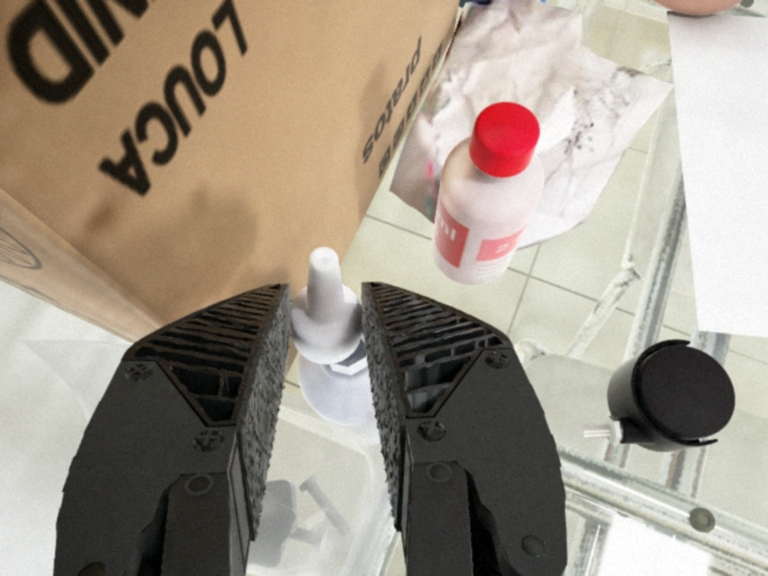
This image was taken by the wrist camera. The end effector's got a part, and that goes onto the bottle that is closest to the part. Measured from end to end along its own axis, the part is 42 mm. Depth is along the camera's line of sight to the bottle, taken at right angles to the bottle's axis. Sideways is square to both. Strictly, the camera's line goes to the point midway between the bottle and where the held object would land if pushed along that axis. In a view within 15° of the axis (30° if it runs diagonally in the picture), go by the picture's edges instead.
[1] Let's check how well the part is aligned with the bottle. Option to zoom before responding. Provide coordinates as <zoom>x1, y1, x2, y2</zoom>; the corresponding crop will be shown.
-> <zoom>220, 230, 390, 400</zoom>
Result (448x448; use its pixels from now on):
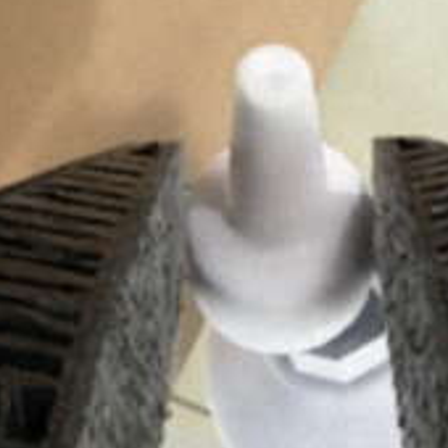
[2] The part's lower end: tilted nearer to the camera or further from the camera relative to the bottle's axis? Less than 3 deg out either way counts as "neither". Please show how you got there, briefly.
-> If it were straight, the part would be seen about 18° from end-on
It's seen about 22° from end-on
Its top leans 22 - 18 = 4° further from the camera, so its lower end points nearer to the camera
=> nearer
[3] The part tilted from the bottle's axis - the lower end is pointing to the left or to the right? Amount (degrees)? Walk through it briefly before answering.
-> Lower end at (281, 269)
30 mm back along its center line: (276, 141)
If it were straight, that would be at (241, 172)
The difference has a component of 43.2 px to the right
At about 11.51 px/mm, that's 43.2 / 11.51 = 3.8 mm
Its top leans asin(3.8 / 30) = 7° that way, so its lower end points to the left
=> 7 deg left
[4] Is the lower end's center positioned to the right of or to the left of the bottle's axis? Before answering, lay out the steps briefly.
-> Lower end at (281, 269), bottle at (329, 294)
Gap along the axis ≈ 4.8 mm
Pushed straight on, it lands at (286, 282)
Its miss has a component of 36.1 px to the left
Scale that way ≈ 9.24 px/mm
Offset = 36.1 / 9.24 = 3.9 mm
=> left
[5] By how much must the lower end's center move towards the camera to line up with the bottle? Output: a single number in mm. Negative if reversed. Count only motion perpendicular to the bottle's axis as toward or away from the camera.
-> 3.0
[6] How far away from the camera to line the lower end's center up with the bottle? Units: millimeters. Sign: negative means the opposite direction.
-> -3.0
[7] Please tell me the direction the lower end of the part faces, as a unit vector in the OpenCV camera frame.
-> [-0.07, 0.45, 0.89]
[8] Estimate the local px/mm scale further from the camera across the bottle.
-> 8.9
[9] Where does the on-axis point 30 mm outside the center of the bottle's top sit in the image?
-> (301, 205)
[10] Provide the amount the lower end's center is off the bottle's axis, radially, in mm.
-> 4.9
